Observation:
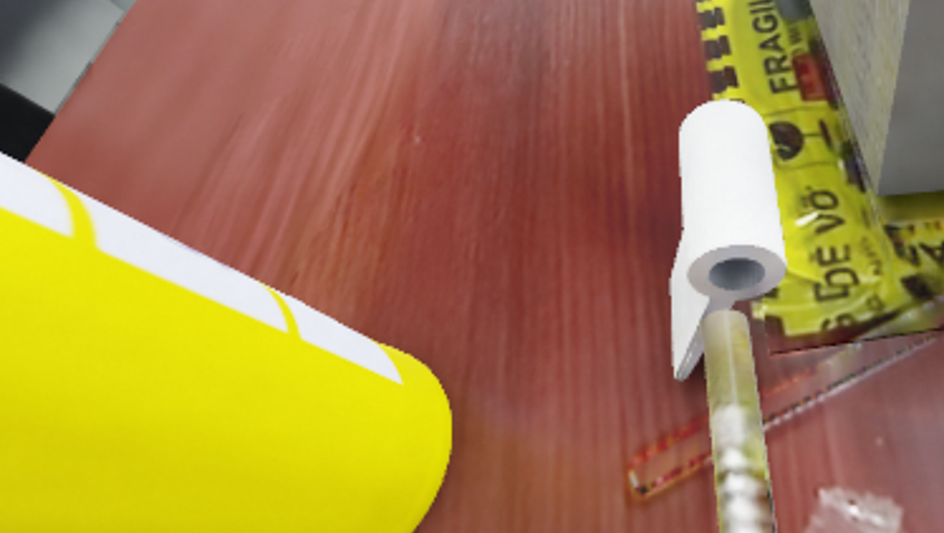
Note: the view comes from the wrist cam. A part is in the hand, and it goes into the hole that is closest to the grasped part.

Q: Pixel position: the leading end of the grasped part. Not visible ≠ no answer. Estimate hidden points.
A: [724, 323]
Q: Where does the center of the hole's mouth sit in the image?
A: [736, 275]
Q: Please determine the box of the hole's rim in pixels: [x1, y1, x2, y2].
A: [708, 258, 765, 290]
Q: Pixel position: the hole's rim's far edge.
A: [737, 290]
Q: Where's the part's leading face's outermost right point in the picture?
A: [747, 320]
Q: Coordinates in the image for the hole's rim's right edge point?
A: [765, 272]
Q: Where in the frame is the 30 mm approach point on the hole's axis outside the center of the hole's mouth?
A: [754, 450]
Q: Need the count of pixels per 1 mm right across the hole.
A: 5.9
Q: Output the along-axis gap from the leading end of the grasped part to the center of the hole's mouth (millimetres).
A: 9.1 mm
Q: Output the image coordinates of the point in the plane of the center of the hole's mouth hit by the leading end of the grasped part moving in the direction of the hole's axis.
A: [720, 275]
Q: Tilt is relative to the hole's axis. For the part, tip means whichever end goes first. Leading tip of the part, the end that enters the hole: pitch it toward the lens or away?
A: Toward the lens
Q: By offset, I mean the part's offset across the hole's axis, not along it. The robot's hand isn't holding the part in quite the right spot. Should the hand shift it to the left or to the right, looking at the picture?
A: It should shift it to the right.
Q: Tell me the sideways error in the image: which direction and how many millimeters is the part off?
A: Left, 2.7 mm
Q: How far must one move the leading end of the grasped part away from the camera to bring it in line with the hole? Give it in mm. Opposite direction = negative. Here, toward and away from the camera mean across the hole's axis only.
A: 0.4
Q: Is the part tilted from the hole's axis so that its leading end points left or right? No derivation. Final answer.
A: Left
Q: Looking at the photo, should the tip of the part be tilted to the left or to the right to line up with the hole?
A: To the right.
